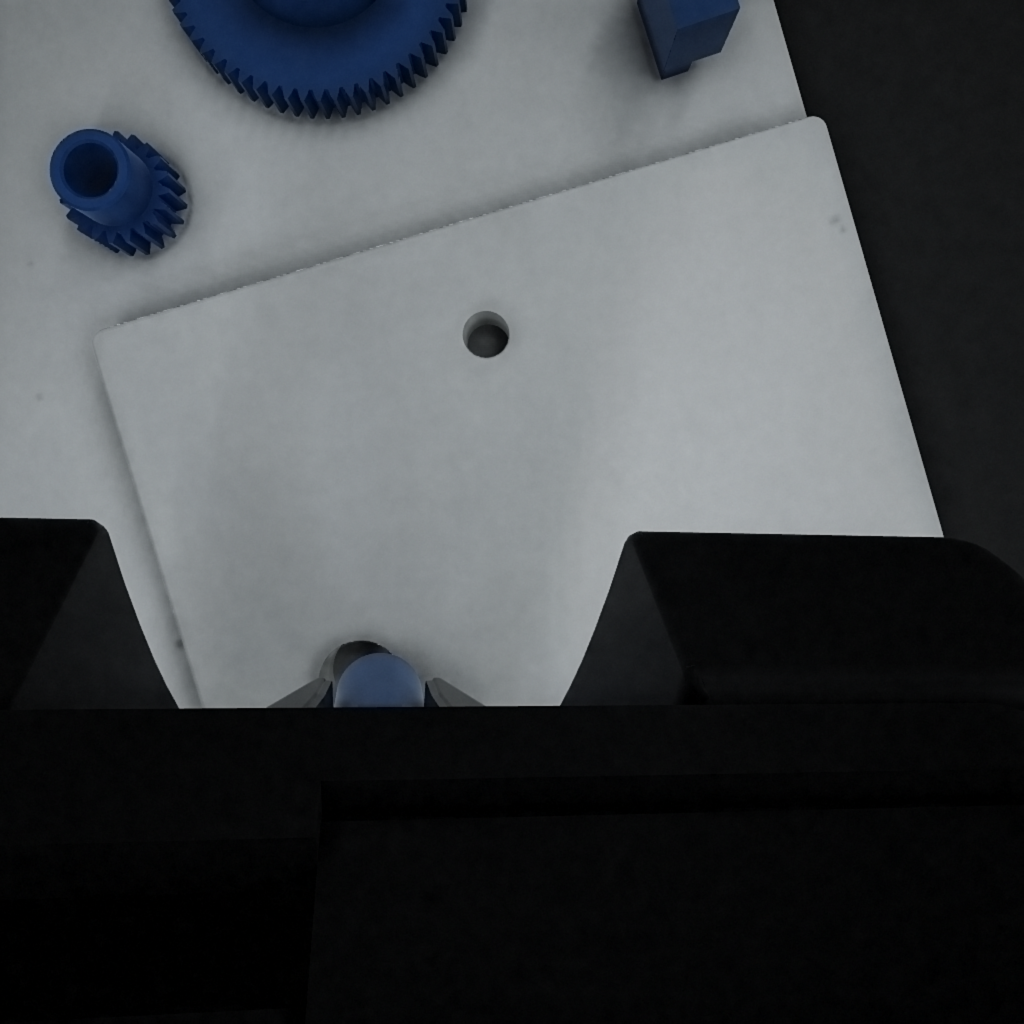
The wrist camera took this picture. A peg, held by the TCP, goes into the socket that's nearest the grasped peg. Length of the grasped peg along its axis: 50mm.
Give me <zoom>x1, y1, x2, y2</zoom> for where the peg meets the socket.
<zoom>270, 580, 490, 800</zoom>
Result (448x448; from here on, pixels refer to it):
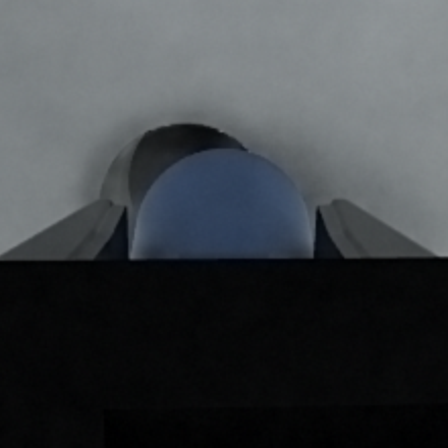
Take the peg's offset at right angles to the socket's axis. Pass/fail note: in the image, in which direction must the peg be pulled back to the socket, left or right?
Left
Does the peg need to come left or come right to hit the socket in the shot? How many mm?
Left, 5.0 mm
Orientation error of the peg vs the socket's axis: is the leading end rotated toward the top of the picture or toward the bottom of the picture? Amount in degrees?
Up, 3 deg
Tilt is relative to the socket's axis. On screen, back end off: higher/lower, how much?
Lower, 3°
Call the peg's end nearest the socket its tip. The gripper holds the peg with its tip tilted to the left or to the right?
The tip is tilted to the left.
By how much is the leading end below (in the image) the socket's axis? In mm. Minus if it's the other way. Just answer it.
0.2
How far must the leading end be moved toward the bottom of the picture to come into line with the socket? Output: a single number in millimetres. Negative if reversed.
-0.2
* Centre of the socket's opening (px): [185, 210]
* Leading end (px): [223, 231]
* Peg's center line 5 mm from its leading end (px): [222, 246]
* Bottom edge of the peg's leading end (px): [223, 316]
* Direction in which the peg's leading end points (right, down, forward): [-0.13, -0.07, 0.99]
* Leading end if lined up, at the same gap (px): [169, 229]
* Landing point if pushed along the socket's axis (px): [236, 212]
